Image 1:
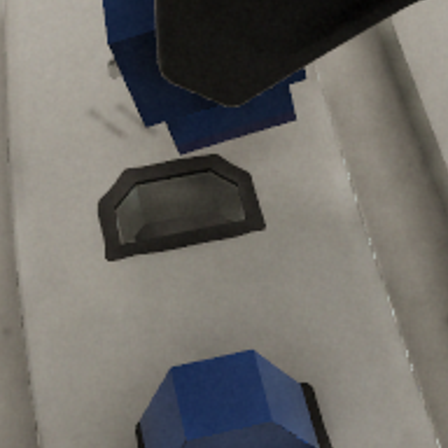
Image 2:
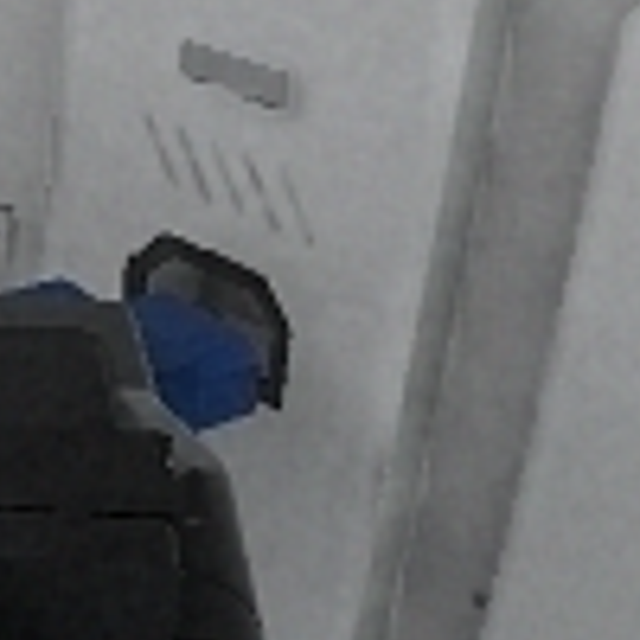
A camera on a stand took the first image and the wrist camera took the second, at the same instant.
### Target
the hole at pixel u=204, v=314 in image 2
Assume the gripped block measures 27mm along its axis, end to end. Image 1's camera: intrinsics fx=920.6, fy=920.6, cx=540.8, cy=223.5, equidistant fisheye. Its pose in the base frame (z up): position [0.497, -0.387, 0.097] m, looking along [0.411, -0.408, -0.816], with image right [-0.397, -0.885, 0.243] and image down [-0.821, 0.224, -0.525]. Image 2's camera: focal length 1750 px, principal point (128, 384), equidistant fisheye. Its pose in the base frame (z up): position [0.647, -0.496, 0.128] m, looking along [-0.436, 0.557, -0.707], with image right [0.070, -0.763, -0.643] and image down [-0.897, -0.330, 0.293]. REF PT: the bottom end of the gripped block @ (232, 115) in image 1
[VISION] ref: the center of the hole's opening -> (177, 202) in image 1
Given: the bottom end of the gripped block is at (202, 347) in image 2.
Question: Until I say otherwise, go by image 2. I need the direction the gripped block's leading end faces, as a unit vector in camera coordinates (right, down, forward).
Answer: [0.76, -0.24, 0.60]

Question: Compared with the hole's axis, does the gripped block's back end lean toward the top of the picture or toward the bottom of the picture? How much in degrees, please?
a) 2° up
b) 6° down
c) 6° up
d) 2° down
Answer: c

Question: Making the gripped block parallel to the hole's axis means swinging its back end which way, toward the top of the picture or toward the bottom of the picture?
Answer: down

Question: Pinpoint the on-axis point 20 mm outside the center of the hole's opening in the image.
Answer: (84, 366)

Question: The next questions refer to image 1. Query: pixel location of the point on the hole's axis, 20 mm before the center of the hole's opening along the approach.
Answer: (165, 115)

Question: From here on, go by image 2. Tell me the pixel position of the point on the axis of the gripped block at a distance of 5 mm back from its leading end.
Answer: (165, 358)

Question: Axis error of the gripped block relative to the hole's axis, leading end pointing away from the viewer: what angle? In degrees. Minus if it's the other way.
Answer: -8

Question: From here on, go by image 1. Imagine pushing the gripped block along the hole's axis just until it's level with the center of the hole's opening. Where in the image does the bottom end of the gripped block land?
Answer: (235, 170)

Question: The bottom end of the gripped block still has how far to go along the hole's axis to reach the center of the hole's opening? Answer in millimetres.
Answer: 13 mm

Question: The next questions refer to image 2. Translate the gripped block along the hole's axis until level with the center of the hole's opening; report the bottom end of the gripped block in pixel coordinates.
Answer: (277, 313)

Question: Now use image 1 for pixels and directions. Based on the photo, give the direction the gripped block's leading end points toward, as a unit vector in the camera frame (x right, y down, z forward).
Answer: [-0.09, 0.48, 0.87]

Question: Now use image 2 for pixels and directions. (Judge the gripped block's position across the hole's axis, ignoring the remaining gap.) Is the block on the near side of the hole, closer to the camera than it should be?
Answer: Yes

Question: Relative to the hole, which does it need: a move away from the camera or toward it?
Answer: away
